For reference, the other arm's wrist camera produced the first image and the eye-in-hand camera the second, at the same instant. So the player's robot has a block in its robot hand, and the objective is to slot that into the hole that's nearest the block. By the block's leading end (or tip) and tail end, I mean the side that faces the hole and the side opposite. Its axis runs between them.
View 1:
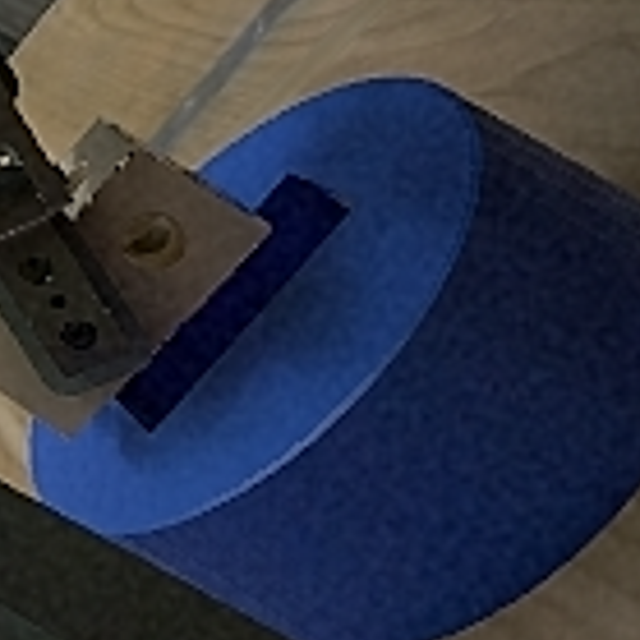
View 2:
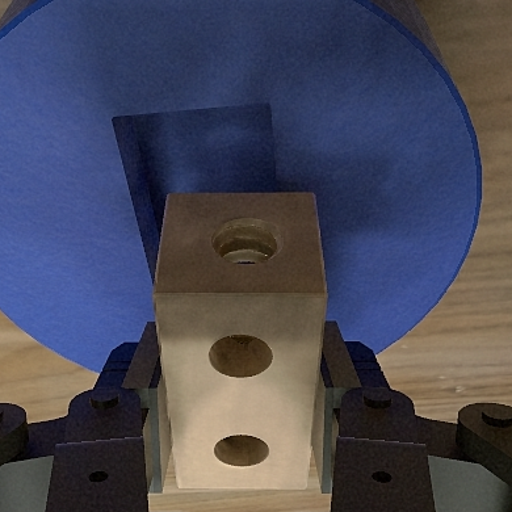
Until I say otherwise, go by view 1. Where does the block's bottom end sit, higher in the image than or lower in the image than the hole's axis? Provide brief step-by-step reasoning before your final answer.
Leading end at (148, 314), hole at (221, 300)
Gap along the axis ≈ 11.7 mm
Pushed straight in, it lands at (199, 346)
Its miss has a component of 51.3 px down in the image
Scale that way ≈ 4.67 px/mm
Offset = 51.3 / 4.67 = 11.0 mm
Final answer: lower
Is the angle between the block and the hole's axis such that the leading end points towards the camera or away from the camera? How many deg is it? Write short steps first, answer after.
If it were straight, the block would be seen about 67° from end-on
It's seen about 67° from end-on
Its tail end leans 67 - 67 = 0°
Final answer: 0°
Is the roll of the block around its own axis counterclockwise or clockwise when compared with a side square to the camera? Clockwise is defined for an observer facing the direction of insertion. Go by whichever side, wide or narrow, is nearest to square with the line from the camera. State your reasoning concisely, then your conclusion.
Across its leading end, its midline runs from (55, 413) to (249, 208)
Square to the camera, that would run from (60, 420) to (241, 204)
So it's rolled about 8° clockwise
Final answer: clockwise
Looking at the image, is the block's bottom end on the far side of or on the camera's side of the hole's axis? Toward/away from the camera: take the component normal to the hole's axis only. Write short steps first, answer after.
View 1: leading end at (148, 314), hole at (221, 300)
View 2: leading end at (241, 300), hole at (210, 233)
Let g be the gap along the axis, d the offset away from view 1's camera, and s the offset downward in view 1
s ≈ 11.0 mm
In view 1 it looks 8.2 mm out along the axis: 0.91 g + 0.4 d - 0.01 s = 8.2
In view 2 it looks 8.2 mm across the axis (right is positive): -0.98 d + 0.2 s = 8.2
Solving: g = 11.8 mm, d = -6.1 mm
Final answer: camera's side
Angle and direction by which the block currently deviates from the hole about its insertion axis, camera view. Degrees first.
5° clockwise
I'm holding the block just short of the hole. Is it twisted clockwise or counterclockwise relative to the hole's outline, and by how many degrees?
Clockwise, 5 degrees.
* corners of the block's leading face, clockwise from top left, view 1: (225, 190), (275, 228), (71, 441), (40, 388)
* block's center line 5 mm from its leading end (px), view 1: (127, 301)
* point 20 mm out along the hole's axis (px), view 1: (136, 247)
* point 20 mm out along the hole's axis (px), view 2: (206, 293)
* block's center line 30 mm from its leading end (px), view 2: (240, 407)
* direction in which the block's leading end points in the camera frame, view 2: [0.02, -0.68, 0.74]
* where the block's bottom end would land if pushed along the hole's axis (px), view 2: (242, 267)
